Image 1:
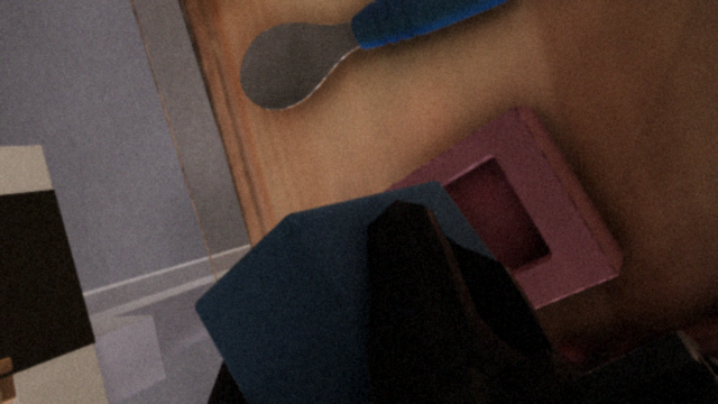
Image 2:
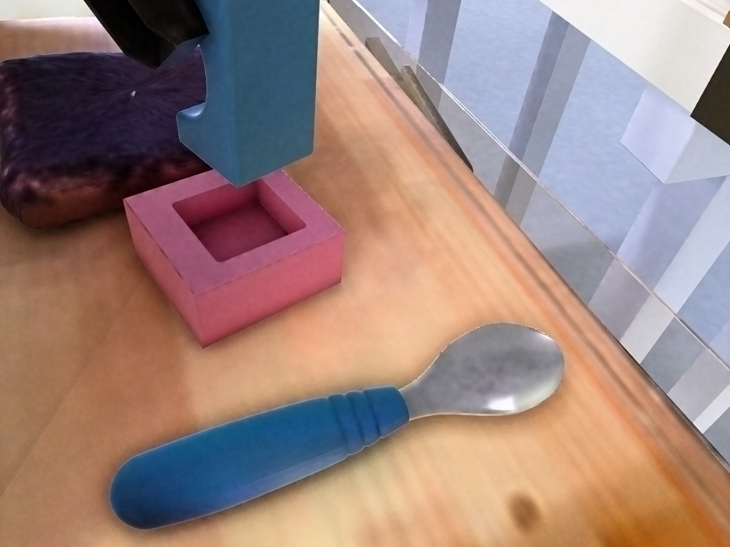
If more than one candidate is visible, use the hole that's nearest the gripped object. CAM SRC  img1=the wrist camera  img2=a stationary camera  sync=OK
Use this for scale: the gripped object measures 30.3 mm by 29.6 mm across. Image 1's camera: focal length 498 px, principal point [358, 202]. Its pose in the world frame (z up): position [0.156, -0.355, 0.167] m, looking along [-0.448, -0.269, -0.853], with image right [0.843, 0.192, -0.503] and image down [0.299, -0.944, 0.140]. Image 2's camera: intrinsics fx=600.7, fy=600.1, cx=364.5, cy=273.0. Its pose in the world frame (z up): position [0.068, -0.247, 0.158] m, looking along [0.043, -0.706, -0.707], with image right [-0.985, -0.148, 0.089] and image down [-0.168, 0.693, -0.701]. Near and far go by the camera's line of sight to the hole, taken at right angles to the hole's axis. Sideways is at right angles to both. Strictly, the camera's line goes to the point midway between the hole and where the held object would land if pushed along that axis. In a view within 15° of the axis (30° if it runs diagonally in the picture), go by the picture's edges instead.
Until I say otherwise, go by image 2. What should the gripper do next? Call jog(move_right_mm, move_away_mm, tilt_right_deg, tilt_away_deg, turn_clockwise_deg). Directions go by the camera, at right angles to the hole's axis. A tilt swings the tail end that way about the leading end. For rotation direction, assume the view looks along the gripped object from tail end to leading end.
jog(-4.0, -2.6, 0, 1, 7)

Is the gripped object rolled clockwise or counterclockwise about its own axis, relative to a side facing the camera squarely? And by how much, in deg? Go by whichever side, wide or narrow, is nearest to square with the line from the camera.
35 degrees counterclockwise

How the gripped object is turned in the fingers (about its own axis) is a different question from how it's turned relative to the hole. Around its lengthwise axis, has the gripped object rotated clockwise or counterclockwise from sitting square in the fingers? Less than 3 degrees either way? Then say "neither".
neither
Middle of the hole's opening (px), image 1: [473, 230]
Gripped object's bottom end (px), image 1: [430, 258]
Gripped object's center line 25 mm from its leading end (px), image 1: [385, 283]
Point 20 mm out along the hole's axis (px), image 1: [450, 245]
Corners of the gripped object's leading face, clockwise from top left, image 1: [360, 240], [438, 177], [512, 278], [422, 333]
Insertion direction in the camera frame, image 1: [0.50, -0.14, 0.85]
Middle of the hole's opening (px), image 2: [238, 215]
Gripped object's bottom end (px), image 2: [247, 148]
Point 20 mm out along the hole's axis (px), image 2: [235, 165]
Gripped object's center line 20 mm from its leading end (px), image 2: [244, 90]
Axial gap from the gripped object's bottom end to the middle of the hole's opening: 0.0243 m
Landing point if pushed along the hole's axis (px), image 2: [250, 209]
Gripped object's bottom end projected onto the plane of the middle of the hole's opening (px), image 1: [461, 238]
